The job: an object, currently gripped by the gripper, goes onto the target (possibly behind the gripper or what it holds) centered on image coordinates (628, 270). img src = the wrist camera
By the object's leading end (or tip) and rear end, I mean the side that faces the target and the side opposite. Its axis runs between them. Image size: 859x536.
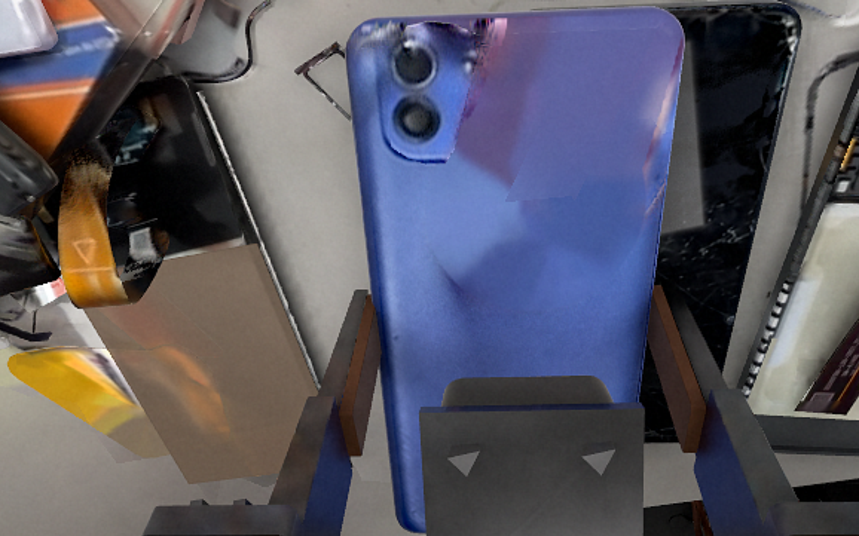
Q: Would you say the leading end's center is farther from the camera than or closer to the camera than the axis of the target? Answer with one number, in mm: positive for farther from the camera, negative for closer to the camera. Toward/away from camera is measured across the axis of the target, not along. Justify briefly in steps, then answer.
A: Leading end at (509, 317), target at (628, 270)
Gap along the axis ≈ 31.9 mm
Pushed straight on, it lands at (504, 260)
Its miss has a component of 37.6 px closer to the camera
Scale that way ≈ 2.62 px/mm
Offset = 37.6 / 2.62 = 14.4 mm
Answer: -14.4
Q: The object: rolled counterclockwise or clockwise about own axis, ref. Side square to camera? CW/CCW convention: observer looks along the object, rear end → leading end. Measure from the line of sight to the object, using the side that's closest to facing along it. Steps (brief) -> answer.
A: Across its leading end, its midline runs from (377, 319) to (643, 315)
Square to the camera, that would run from (378, 328) to (644, 306)
So it's rolled about 4° clockwise
Answer: Clockwise
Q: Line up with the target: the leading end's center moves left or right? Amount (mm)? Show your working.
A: Leading end at (509, 317), target at (628, 270)
Gap along the axis ≈ 31.9 mm
Pushed straight on, it lands at (504, 260)
Its miss has a component of 118.3 px left
Scale that way ≈ 3.14 px/mm
Offset = 118.3 / 3.14 = 37.7 mm
Answer: 37.7 mm right
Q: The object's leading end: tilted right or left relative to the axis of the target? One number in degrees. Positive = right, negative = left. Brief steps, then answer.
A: Leading end at (509, 317)
10 mm back along its center line: (510, 336)
If it were straight, that would be at (510, 338)
The difference has a component of 0.5 px right
At about 3.67 px/mm, that's 0.5 / 3.67 = 0.1 mm
Its rear end leans asin(0.1 / 10) = 1° that way, so its leading end points left
Answer: -1
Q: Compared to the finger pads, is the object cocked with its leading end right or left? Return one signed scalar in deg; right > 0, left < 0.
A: -1
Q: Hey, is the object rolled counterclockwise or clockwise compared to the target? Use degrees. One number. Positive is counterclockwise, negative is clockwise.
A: 0
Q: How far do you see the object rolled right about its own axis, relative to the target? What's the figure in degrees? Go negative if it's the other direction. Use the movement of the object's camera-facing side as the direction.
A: 0
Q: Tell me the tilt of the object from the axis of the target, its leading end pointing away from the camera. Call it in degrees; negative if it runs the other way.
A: 4
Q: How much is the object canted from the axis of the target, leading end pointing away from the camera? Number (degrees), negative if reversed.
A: 4
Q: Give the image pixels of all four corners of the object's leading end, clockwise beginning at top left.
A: (344, 17), (682, 3), (618, 518), (398, 517)
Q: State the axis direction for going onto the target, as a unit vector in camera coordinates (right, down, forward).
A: [0.03, -0.55, 0.83]
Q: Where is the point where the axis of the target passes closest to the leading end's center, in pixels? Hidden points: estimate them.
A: (649, 328)
